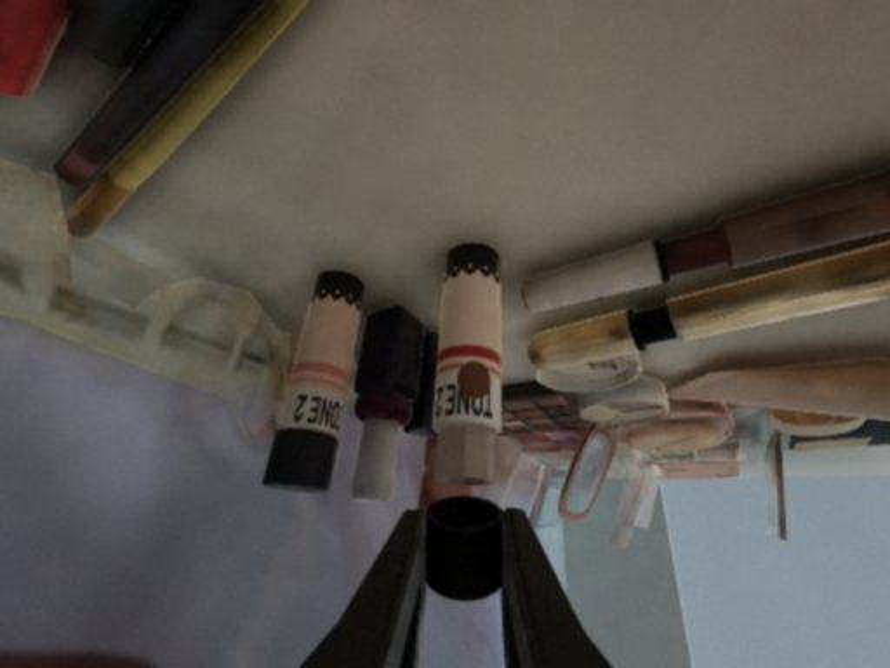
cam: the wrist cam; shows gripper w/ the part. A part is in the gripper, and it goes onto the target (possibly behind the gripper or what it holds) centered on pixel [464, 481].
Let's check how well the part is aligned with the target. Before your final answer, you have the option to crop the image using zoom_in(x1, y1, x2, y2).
zoom_in(380, 430, 560, 610)
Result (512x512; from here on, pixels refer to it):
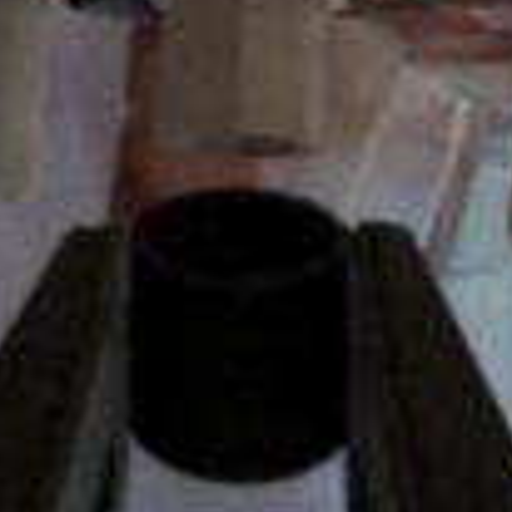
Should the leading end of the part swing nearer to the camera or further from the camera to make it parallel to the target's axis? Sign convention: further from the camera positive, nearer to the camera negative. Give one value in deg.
28
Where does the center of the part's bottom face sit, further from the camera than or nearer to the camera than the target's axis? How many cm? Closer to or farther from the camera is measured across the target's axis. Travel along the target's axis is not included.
Unclear from this view: somewhere between 1.40 cm nearer and 0.00 cm. I'd look again from closer, or from another side.
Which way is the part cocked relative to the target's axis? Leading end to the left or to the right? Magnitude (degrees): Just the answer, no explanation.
2 degrees left
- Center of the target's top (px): [240, 146]
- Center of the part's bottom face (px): [238, 230]
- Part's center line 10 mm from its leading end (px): [238, 345]
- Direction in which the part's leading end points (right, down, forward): [0.00, -1.00, 0.00]
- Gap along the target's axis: 0.72 cm
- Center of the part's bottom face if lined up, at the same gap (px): [236, 232]
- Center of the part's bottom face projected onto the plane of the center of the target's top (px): [241, 142]
